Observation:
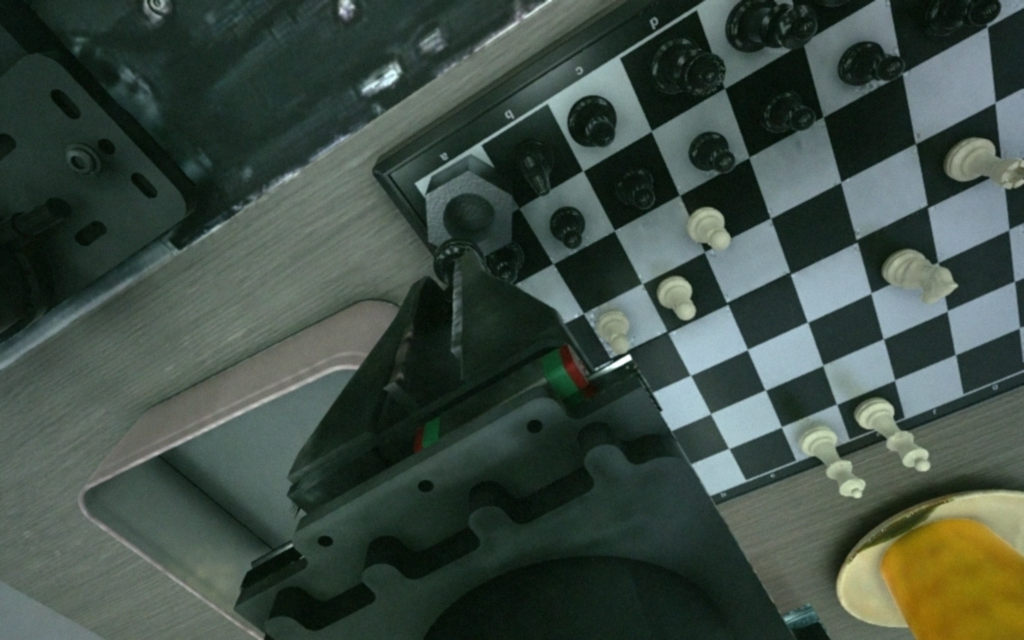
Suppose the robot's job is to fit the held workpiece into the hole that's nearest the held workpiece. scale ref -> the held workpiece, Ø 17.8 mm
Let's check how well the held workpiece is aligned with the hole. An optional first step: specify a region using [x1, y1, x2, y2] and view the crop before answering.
[370, 170, 510, 310]
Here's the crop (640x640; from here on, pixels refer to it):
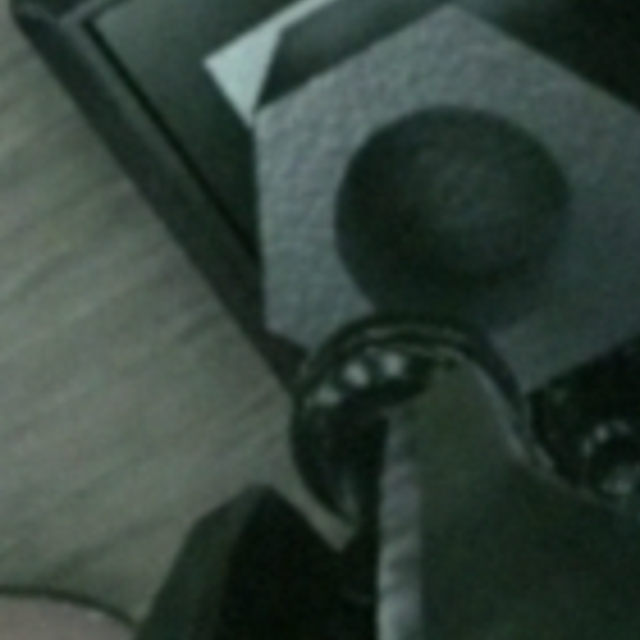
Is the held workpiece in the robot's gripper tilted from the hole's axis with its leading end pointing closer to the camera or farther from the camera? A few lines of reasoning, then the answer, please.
If it were straight, the held workpiece would be seen about 24° from end-on
It's seen about 33° from end-on
Its back end leans 33 - 24 = 9° farther from the camera, so its leading end points closer to the camera
So: Closer
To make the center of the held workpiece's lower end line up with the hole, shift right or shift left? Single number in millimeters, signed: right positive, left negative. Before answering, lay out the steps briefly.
Leading end at [409, 404], hole at [454, 225]
Gap along the axis ≈ 34.4 mm
Pushed straight in, it lands at [430, 241]
Its miss has a component of 22.1 px left
Scale that way ≈ 11.59 px/mm
Offset = 22.1 / 11.59 = 1.9 mm
So: 1.9
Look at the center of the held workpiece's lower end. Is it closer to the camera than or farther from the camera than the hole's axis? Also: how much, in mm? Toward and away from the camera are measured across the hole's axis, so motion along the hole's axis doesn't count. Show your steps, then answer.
Leading end at [409, 404], hole at [454, 225]
Gap along the axis ≈ 34.4 mm
Pushed straight in, it lands at [430, 241]
Its miss has a component of 20.0 px farther from the camera
Scale that way ≈ 10.97 px/mm
Offset = 20.0 / 10.97 = 1.8 mm
So: 1.8 mm farther
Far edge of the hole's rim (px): [441, 337]
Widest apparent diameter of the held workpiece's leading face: 234 px
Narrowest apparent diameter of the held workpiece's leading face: 196 px
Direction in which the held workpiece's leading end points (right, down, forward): [-0.08, -0.63, 0.77]
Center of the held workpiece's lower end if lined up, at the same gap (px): [437, 385]
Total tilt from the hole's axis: 9°
